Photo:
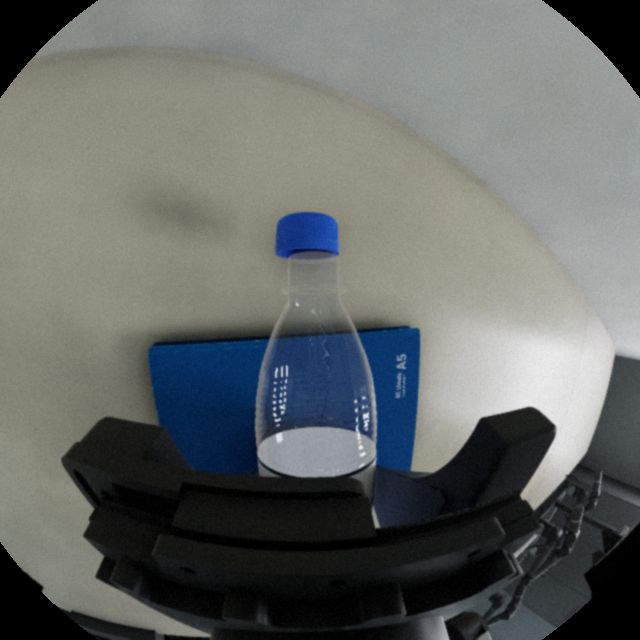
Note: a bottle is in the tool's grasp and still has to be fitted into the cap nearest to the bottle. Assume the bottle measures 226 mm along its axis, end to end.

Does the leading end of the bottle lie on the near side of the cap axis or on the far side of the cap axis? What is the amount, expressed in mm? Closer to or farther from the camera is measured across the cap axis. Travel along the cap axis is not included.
Hard to tell from this view: somewhere between 2.0 mm to the near side and 9.0 mm to the far side. A closer look or another angle would help.

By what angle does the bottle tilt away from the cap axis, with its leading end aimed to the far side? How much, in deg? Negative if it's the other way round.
4

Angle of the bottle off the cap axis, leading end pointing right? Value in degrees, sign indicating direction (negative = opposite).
-1

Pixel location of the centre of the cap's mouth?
[307, 254]

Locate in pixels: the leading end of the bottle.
[313, 258]

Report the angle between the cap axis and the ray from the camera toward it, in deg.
79

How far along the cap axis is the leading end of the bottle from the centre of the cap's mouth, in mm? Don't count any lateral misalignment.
1.5 mm

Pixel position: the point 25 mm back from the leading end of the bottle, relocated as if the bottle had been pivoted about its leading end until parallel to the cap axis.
[313, 307]

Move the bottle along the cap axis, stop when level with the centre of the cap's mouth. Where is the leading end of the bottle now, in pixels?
[313, 255]
